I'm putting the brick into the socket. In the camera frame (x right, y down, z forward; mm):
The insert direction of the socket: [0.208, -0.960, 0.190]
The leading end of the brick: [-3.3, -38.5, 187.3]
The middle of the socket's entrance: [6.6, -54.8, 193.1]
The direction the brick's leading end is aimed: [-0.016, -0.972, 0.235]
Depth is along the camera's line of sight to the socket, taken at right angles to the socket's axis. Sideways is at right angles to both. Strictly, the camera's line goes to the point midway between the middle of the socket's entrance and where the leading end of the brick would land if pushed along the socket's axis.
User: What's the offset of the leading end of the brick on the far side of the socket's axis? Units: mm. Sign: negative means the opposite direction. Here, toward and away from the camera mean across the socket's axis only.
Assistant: -2.0
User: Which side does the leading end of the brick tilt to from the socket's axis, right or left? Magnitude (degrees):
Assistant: 13° left
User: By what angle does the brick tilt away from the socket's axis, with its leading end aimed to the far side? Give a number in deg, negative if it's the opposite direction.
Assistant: 4
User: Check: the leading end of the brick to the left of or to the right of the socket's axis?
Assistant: Left
